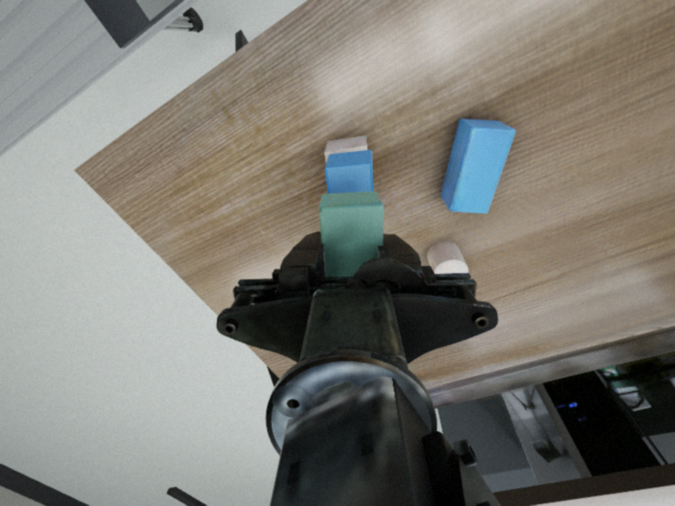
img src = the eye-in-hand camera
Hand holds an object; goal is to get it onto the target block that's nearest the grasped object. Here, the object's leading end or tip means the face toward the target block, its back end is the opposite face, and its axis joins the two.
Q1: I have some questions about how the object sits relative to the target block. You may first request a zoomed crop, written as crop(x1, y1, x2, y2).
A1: crop(250, 90, 480, 320)
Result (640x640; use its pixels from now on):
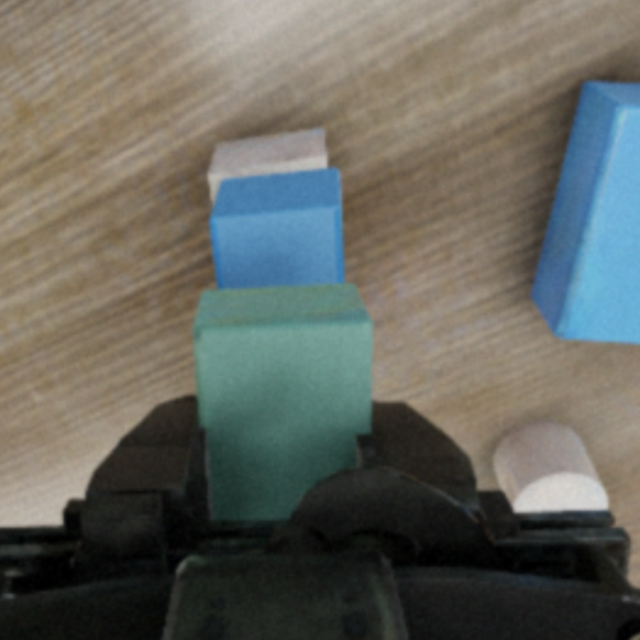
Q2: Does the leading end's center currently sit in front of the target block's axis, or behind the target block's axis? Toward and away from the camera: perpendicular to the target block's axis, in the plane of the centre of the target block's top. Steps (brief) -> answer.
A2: Leading end at [282, 432], target block at [284, 339]
Gap along the axis ≈ 34.2 mm
Pushed straight on, it lands at [284, 356]
Its miss has a component of 17.2 px away from the viewer
Scale that way ≈ 3.78 px/mm
Offset = 17.2 / 3.78 = 4.6 mm
Answer: Behind
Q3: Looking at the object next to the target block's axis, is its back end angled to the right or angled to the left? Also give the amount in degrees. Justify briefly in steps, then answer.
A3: Leading end at [282, 432]
20 mm back along its center line: [282, 470]
If it were straight, that would be at [280, 488]
The difference has a component of 1.5 px to the right
At about 5.32 px/mm, that's 1.5 / 5.32 = 0.3 mm
Its back end leans asin(0.3 / 20) = 1° that way, so its leading end points to the left
Answer: Right, 1°
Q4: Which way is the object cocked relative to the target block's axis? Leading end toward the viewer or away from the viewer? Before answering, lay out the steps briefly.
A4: Leading end at [282, 432]
20 mm back along its center line: [282, 470]
If it were straight, that would be at [280, 488]
The difference has a component of 16.5 px toward the viewer
At about 4.35 px/mm, that's 16.5 / 4.35 = 3.8 mm
Its back end leans asin(3.8 / 20) = 11° that way, so its leading end points away from the viewer
Answer: Away
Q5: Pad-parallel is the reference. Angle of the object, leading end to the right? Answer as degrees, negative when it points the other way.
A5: 0
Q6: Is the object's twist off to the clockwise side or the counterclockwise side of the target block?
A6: clockwise
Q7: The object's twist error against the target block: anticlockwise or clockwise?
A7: The twist error is clockwise.
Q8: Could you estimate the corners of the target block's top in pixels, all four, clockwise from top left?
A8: [206, 216], [342, 205], [352, 446], [236, 452]
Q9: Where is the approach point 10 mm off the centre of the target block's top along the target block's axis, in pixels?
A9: [284, 359]
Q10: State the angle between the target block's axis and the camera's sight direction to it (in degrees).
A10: 26°
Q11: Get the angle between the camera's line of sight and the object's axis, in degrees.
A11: 21°
